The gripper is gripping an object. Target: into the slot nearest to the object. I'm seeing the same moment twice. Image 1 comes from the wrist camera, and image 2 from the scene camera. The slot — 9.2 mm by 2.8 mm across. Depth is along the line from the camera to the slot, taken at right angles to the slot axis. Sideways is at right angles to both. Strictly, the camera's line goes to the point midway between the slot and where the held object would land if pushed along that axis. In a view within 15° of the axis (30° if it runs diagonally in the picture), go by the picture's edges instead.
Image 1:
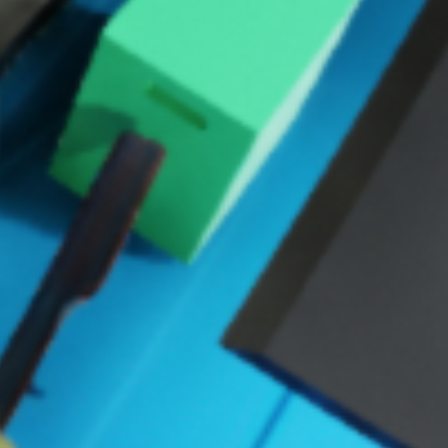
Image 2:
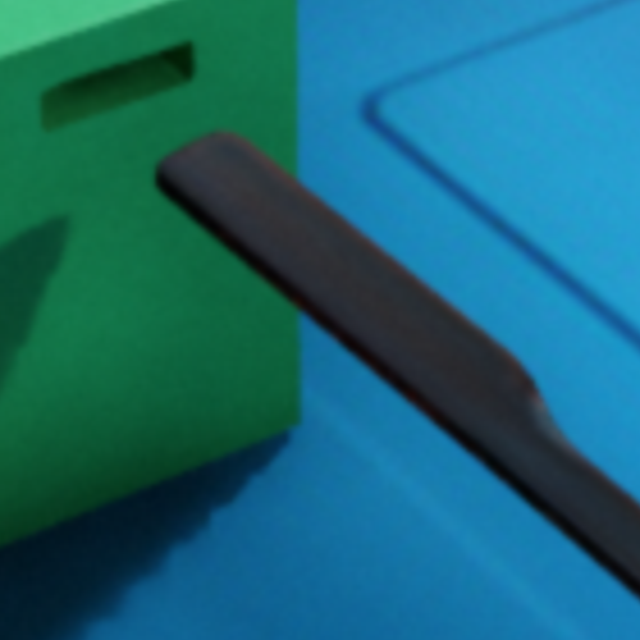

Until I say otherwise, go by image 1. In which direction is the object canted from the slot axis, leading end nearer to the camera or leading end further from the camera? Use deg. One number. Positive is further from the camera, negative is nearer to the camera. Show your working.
If it were straight, the object would be seen about 51° from end-on
It's seen about 57° from end-on
Its back end leans 57 - 51 = 6° further from the camera, so its leading end points nearer to the camera
So: -6

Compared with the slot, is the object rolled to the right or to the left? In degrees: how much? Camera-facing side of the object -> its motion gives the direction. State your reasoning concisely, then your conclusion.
Across its leading end, its midline runs from (127, 123) to (168, 150)
Matched to the slot, that would run from (126, 126) to (169, 148)
So it's rolled about 11° to the right
So: 11 degrees right

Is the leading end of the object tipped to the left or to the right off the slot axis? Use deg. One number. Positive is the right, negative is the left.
-8
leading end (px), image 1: (148, 137)
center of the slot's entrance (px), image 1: (175, 105)
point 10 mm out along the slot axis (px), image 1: (136, 154)
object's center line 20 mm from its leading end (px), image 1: (76, 261)
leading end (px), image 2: (184, 145)
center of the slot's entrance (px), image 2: (118, 85)
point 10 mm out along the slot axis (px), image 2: (217, 179)
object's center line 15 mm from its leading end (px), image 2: (372, 314)
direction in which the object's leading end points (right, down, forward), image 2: [-0.64, -0.49, 0.59]
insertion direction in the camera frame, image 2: [-0.55, -0.42, 0.72]
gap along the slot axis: 7.0 mm
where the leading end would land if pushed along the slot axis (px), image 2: (116, 79)
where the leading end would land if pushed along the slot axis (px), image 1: (175, 103)

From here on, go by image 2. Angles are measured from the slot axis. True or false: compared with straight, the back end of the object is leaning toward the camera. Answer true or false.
false
